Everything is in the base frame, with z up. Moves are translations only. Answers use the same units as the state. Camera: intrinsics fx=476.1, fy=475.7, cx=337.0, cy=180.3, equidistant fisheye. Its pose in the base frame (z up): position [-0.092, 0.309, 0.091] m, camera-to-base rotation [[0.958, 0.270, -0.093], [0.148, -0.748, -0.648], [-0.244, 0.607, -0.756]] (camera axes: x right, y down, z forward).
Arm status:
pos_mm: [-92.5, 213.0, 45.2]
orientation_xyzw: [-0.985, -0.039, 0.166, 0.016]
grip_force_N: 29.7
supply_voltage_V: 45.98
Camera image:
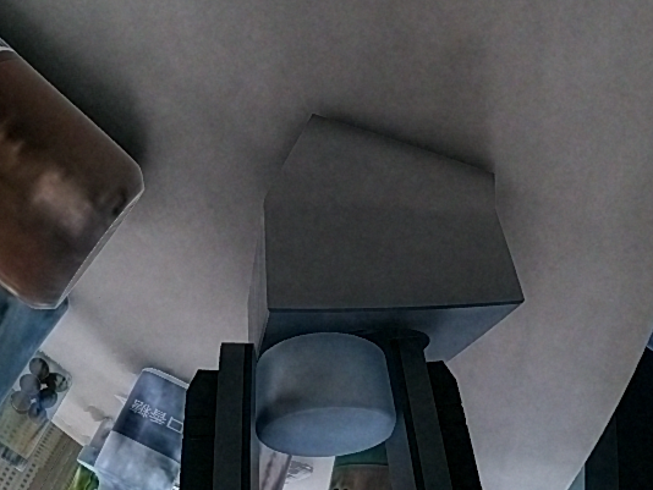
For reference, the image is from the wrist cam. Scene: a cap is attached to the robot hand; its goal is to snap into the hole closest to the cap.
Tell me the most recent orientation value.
[-0.985, -0.039, 0.166, 0.016]
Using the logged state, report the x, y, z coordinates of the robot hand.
[-92.5, 213.0, 45.2]
